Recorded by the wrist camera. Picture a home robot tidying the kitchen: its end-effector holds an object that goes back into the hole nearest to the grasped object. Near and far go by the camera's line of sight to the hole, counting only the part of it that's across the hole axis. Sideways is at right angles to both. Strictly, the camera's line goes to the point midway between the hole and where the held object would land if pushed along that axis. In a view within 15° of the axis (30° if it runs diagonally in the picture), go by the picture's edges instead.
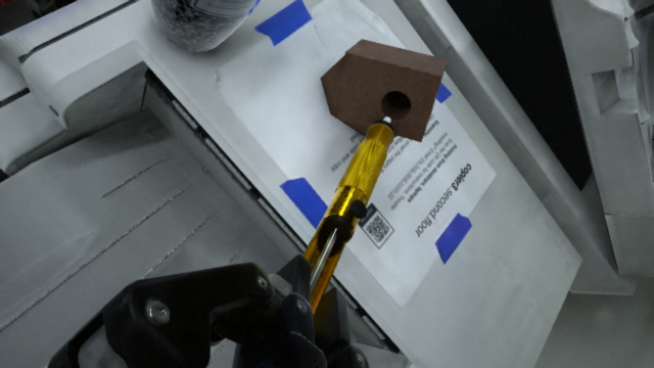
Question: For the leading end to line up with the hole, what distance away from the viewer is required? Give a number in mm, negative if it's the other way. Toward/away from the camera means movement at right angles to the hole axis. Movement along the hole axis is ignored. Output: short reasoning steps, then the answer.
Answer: Leading end at (387, 119), hole at (395, 105)
Gap along the axis ≈ 9.8 mm
Pushed straight in, it lands at (390, 115)
Its miss has a component of 10.8 px away from the viewer
Scale that way ≈ 1.24 px/mm
Offset = 10.8 / 1.24 = 8.7 mm
Answer: -8.7

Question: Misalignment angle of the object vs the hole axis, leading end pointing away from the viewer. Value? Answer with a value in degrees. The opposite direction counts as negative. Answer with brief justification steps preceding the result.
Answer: If it were straight, the object would be seen about 25° from end-on
It's seen about 31° from end-on
Its back end leans 31 - 25 = 6° away from the viewer, so its leading end points toward the viewer
Answer: -6

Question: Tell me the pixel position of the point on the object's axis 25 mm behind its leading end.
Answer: (379, 136)

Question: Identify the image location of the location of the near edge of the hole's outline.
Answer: (403, 93)

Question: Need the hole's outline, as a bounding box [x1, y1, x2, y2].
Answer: [380, 90, 410, 119]

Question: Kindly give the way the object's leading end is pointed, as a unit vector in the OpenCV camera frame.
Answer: [0.33, -0.59, 0.74]
